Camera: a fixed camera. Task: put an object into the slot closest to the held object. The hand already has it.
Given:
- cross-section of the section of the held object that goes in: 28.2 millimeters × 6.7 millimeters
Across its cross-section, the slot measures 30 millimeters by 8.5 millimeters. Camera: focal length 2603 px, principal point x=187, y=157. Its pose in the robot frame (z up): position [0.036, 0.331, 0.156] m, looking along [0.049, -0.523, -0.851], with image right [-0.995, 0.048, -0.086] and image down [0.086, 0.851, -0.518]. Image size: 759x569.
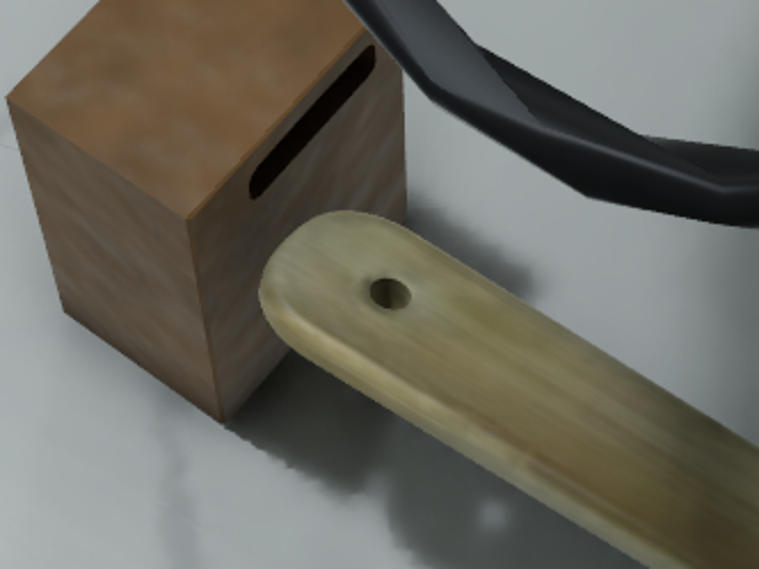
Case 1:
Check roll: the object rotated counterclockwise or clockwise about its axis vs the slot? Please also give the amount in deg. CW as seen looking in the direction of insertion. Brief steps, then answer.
Across its leading end, its midline runs from x=253, y=275 to x=314, y=215
Matched to the slot, that would run from x=251, y=285 to x=315, y=205
So it's rolled about 19° clockwise
Final answer: clockwise, 19°

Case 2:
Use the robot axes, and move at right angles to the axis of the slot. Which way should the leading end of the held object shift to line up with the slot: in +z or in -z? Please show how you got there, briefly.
Move down in the image ≈ -17.7 mm, along [0.62, 0.68, -0.40]
Move away from the camera ≈ -1.4 mm, along [-0.27, -0.29, -0.92]
z: -17.7 × -0.4 + -1.4 × -0.92 = 8.4 mm
Final answer: +z

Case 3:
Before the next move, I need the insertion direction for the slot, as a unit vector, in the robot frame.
[0.74, -0.68, 0.00]

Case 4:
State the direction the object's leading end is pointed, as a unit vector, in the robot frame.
[0.77, -0.63, 0.07]

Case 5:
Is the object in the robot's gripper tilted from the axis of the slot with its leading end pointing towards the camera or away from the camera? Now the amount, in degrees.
towards, 5°

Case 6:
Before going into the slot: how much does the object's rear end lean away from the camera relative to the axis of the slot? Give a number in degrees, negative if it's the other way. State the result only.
5
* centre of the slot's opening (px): x=313, y=120
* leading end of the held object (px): x=283, y=245
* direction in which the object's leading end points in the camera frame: [-0.80, -0.51, 0.31]
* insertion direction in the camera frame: [-0.77, -0.51, 0.39]

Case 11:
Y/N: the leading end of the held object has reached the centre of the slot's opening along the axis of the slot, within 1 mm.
no
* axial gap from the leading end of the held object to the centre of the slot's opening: 6.4 mm
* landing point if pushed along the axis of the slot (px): x=250, y=222
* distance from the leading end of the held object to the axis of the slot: 17.7 mm
